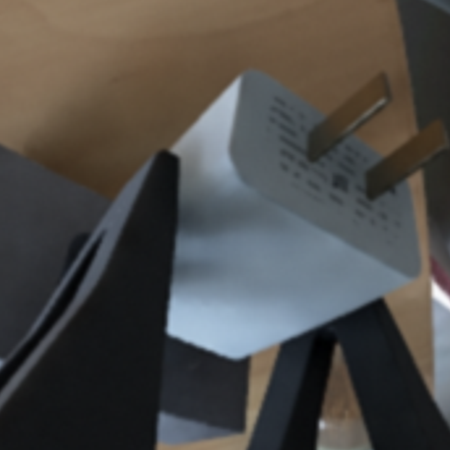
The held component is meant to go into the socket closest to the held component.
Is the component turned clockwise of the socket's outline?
Yes.
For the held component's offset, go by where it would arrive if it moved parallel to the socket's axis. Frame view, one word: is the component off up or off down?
down
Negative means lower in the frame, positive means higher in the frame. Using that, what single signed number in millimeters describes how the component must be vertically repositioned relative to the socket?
+2.2 mm
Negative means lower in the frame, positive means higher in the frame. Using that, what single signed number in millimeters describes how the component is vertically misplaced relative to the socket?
-2.2 mm
